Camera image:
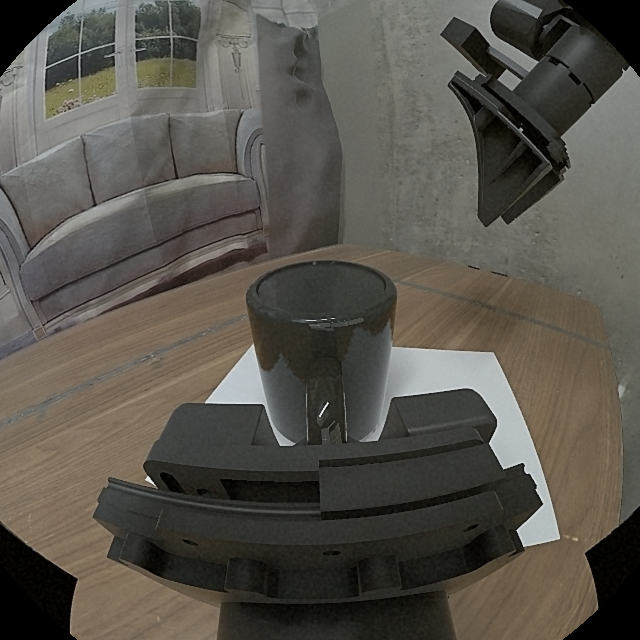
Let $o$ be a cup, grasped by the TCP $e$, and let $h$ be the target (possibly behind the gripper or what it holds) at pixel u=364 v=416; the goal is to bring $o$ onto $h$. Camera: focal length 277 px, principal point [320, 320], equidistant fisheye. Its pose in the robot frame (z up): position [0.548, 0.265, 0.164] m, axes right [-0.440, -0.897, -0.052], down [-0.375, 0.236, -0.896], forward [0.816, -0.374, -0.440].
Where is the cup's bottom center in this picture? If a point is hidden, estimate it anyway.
[325, 403]

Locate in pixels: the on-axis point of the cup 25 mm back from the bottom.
[324, 381]

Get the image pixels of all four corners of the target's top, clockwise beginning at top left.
[259, 336], [493, 352], [560, 539], [144, 480]

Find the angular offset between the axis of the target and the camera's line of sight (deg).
44°

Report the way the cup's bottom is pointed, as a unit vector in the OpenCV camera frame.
[0.04, 0.86, 0.50]

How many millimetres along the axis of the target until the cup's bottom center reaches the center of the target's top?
5.7 mm

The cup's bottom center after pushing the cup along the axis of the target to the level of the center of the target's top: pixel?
[325, 408]

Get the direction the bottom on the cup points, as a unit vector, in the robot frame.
[0.07, -0.02, -1.00]

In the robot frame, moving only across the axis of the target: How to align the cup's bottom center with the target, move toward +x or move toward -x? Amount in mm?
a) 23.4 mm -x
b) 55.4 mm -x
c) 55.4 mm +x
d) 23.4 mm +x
a

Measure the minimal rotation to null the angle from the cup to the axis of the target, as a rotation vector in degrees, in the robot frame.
[1, 4, 0]

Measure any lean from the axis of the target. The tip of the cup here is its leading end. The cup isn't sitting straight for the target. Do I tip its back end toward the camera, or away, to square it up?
Away

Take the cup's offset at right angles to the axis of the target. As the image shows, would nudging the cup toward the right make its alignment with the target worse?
No

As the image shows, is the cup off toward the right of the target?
No

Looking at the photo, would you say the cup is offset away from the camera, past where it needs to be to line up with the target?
Yes

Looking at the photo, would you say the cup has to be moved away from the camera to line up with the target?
No

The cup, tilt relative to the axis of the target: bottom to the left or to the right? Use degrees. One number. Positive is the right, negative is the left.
-1
